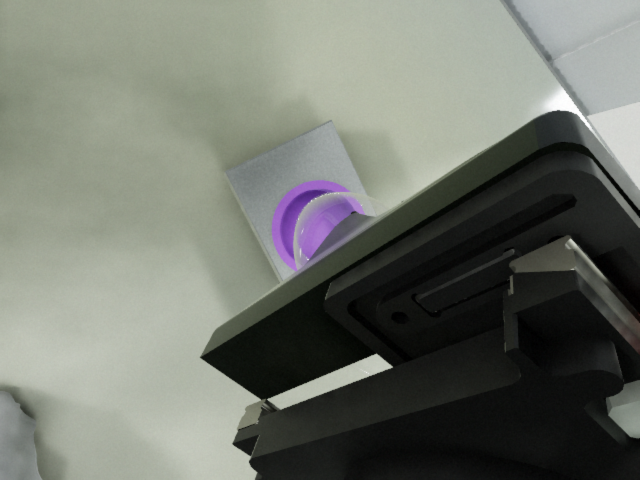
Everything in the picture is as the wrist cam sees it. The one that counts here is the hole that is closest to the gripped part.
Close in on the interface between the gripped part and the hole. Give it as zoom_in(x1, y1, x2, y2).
zoom_in(240, 150, 400, 310)
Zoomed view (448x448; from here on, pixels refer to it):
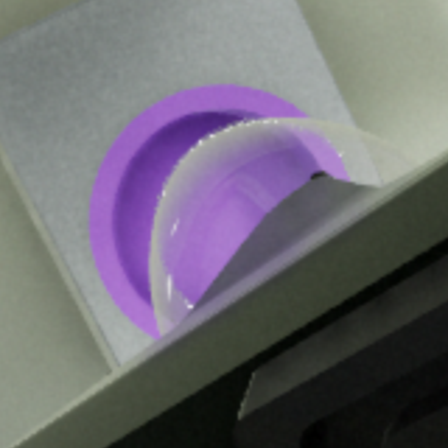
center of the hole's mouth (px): [225, 221]
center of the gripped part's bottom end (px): [262, 226]
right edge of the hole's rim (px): [333, 221]
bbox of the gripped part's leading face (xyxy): [152, 117, 368, 330]
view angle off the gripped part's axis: 18°
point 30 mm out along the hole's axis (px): [253, 225]

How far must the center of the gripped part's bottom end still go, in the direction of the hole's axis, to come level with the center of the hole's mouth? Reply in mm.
Can't tell exactly from nearly end-on: probably 26 to 59 mm. A side view would help.
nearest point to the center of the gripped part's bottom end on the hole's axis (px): [262, 226]
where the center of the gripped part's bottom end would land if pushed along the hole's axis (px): [224, 221]

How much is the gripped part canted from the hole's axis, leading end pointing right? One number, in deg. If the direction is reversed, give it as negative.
2

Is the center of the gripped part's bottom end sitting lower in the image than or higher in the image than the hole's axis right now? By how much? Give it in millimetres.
0.0 mm

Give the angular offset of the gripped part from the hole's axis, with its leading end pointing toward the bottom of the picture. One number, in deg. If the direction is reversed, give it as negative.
-12

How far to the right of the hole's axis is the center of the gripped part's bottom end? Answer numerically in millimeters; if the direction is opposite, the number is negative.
0.0

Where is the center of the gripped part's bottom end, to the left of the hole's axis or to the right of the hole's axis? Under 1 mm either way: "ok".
ok
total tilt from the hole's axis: 12°
